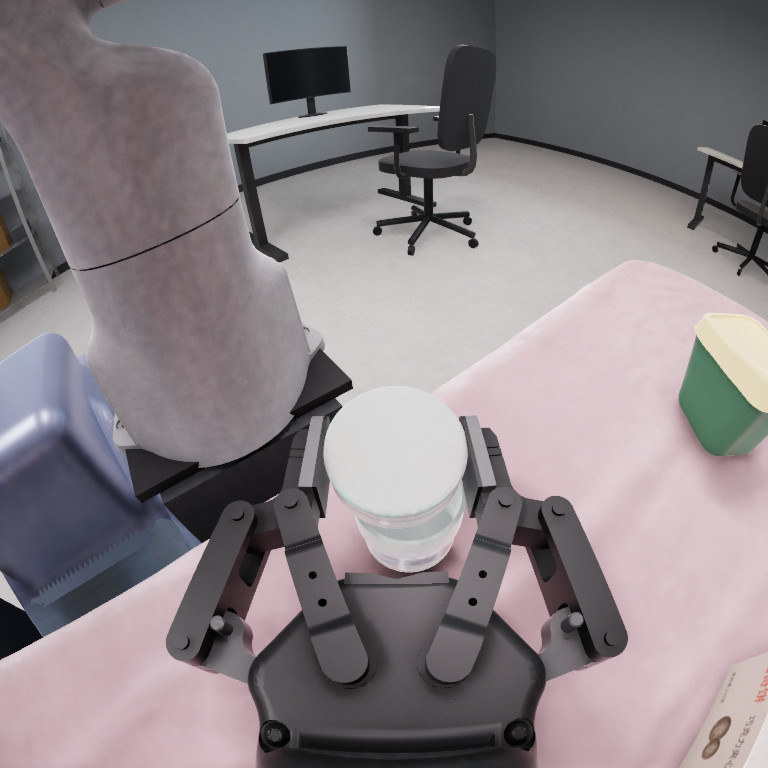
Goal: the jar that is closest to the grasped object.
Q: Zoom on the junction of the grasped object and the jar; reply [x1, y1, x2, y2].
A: [270, 320, 520, 570]
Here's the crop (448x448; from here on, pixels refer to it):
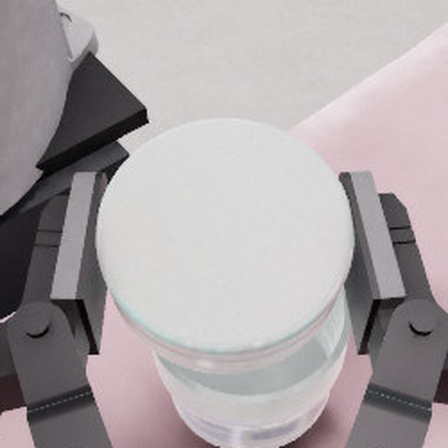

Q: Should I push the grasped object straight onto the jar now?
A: No. Swing the grasped object's top 2.0° to the left and 12.1° away from the viewer, pivoting on its bottom. Move the grasped object 5.2 mm to the right and 6.4 mm toward the viewer. Then push it straight on.

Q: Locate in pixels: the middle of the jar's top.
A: [248, 307]

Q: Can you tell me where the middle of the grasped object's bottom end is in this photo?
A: [224, 259]

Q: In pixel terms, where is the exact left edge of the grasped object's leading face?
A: [107, 262]

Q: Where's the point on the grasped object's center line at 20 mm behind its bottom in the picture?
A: [225, 224]

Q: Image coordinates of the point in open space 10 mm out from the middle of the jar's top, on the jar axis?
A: [248, 285]

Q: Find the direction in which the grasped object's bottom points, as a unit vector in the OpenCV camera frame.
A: [0.02, 0.56, 0.83]

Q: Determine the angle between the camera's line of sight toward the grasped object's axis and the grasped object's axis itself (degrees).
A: 22.0°

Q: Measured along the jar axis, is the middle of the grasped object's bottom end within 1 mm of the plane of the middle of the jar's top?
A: no

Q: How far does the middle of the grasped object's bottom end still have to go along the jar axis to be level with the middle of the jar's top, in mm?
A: 11.7 mm

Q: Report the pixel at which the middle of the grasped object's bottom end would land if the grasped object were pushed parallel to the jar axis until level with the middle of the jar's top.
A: [226, 285]
